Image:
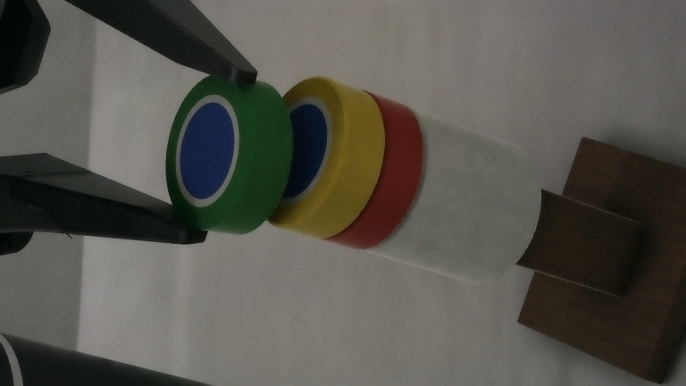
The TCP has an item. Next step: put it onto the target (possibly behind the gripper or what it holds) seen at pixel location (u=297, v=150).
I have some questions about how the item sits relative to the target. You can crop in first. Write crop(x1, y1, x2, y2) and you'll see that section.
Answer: crop(180, 40, 510, 370)
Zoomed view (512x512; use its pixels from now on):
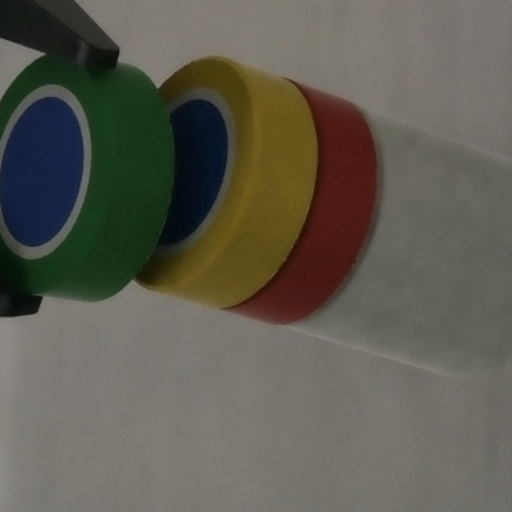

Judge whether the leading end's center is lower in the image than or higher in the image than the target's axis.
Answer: Lower

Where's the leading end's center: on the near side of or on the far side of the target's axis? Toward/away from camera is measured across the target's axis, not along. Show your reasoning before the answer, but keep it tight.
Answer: Leading end at (105, 182), target at (181, 171)
Gap along the axis ≈ 6.2 mm
Pushed straight on, it lands at (135, 192)
Its miss has a component of 37.2 px to the far side
Scale that way ≈ 3.22 px/mm
Offset = 37.2 / 3.22 = 11.6 mm
So: Far side

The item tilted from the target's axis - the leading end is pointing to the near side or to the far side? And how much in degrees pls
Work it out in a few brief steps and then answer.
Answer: Leading end at (105, 182)
10 mm back along its center line: (55, 174)
If it were straight, that would be at (56, 166)
The difference has a component of 1.5 px to the near side
At about 3.08 px/mm, that's 1.5 / 3.08 = 0.5 mm
Its tail end leans asin(0.5 / 10) = 3° that way, so its leading end points to the far side
So: 3 degrees to the far side

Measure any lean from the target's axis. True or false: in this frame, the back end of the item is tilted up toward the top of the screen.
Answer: False

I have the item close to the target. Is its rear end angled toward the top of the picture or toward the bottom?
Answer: Bottom
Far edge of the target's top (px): (120, 152)
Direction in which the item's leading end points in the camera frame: [0.79, 0.13, 0.60]
